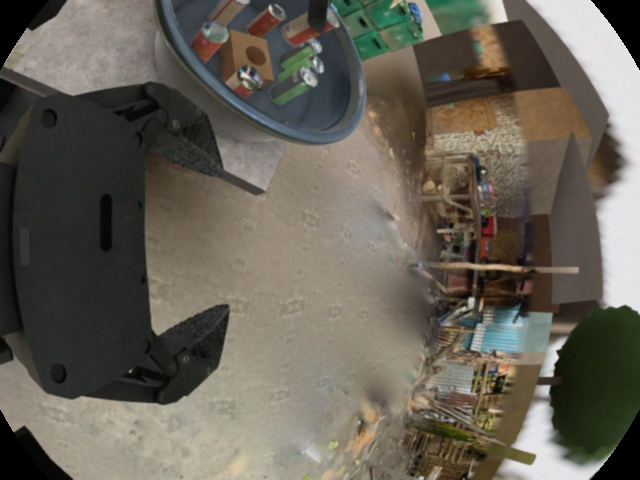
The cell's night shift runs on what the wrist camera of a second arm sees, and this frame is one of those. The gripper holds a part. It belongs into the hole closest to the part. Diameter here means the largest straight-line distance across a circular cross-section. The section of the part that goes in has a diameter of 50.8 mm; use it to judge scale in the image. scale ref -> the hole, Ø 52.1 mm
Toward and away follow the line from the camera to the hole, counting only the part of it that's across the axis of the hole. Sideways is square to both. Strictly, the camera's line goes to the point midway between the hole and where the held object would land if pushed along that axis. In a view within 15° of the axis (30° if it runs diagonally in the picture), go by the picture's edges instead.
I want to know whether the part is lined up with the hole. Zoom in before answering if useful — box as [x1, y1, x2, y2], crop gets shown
[220, 0, 360, 140]
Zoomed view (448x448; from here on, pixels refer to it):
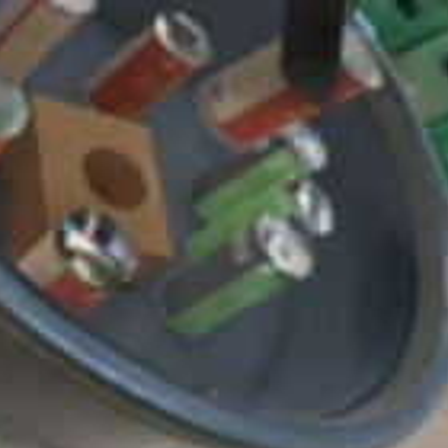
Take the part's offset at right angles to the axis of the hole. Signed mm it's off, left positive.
-11 mm
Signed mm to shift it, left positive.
11 mm
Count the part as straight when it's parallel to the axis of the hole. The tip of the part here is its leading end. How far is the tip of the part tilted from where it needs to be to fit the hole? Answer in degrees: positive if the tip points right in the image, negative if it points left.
-5°
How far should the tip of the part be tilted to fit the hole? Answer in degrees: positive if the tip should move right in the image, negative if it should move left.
+5°
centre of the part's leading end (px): (225, 114)
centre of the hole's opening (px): (115, 178)
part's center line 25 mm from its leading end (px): (260, 95)
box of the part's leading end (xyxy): [196, 80, 253, 150]
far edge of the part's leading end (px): (240, 103)
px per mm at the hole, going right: 1.5
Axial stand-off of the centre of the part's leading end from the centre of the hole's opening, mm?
Hard to tell from this far: probably 44 to 101 mm. A closer look would settle it.
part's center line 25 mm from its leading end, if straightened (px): (257, 92)
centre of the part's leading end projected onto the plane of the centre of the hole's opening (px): (128, 187)
